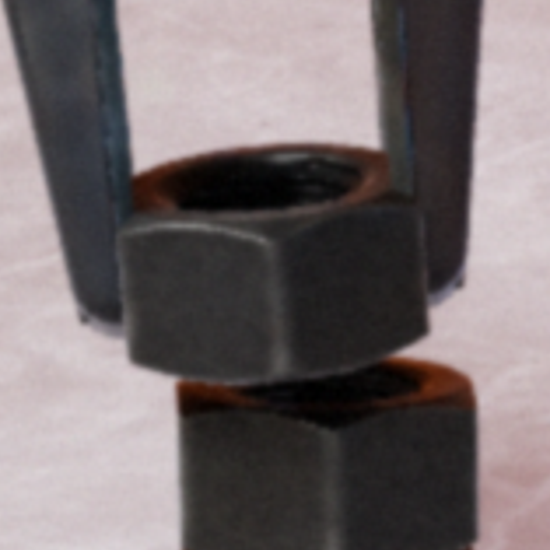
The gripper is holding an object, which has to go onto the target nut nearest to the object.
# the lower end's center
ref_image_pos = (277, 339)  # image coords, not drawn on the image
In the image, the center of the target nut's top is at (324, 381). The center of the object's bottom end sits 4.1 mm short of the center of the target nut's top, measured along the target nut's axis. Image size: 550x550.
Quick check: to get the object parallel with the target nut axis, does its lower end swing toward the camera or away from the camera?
toward
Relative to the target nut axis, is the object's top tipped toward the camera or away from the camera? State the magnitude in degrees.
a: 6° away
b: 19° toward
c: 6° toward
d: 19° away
c
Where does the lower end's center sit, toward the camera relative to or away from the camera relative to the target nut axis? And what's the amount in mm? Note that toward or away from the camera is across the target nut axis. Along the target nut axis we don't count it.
3.9 mm toward
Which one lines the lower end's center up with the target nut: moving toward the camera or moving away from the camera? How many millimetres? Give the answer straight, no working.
3.9 mm away
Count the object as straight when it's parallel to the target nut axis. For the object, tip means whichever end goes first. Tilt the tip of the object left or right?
Left
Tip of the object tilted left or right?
Right
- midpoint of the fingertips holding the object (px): (273, 307)
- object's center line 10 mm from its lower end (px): (266, 217)
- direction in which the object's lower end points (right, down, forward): [0.08, 0.96, 0.28]
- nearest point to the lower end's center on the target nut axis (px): (324, 329)
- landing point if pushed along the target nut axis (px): (277, 391)
